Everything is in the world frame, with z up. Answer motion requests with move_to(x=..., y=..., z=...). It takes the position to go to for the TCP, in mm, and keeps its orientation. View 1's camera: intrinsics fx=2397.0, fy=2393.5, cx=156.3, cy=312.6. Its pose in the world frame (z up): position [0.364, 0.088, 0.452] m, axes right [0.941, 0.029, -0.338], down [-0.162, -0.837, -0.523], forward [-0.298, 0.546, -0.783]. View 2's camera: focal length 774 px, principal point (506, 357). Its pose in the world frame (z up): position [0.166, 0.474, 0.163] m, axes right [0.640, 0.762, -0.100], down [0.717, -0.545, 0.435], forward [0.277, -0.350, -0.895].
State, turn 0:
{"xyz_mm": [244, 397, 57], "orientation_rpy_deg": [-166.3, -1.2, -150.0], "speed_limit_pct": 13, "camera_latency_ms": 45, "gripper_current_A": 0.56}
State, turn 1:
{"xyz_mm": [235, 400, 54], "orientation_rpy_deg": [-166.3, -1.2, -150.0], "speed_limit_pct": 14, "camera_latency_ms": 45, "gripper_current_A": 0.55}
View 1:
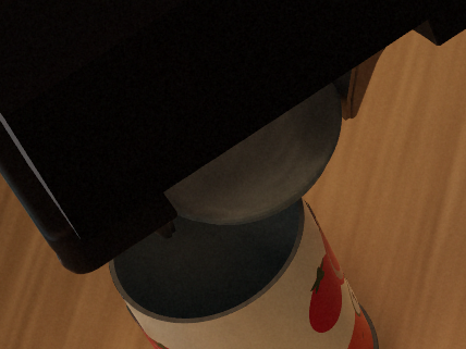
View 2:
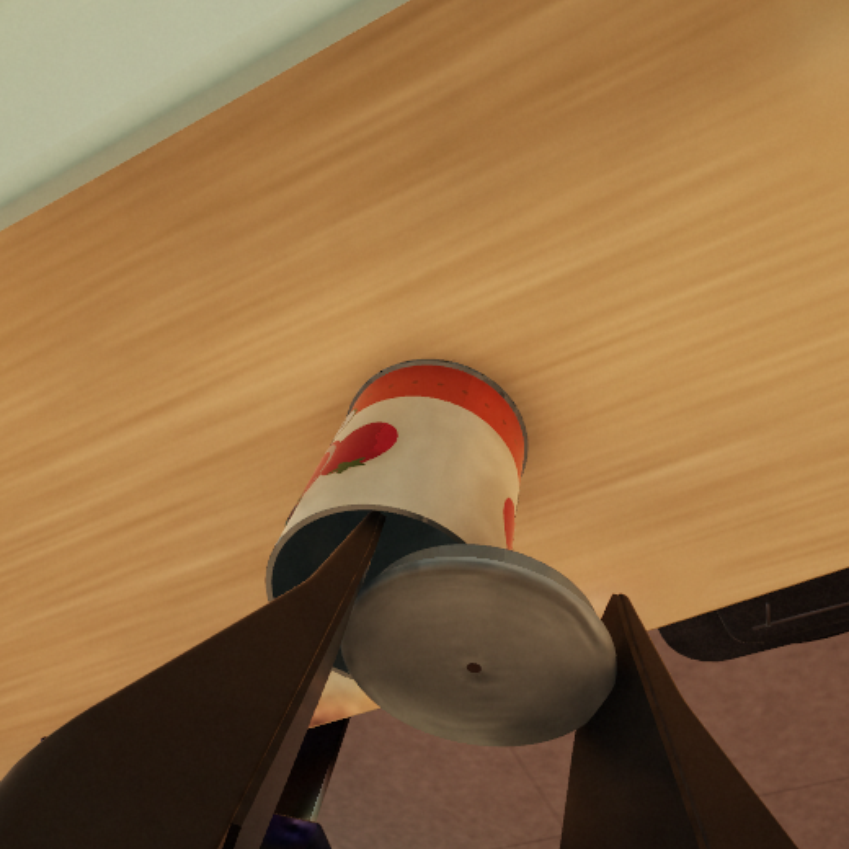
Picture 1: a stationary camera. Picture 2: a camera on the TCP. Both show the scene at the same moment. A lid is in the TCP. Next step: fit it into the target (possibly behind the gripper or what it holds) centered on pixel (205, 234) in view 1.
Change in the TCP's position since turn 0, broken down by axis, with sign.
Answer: [-9, 3, -3]
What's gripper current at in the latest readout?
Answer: 0.55 A
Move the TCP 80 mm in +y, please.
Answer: move_to(x=235, y=480, z=54)
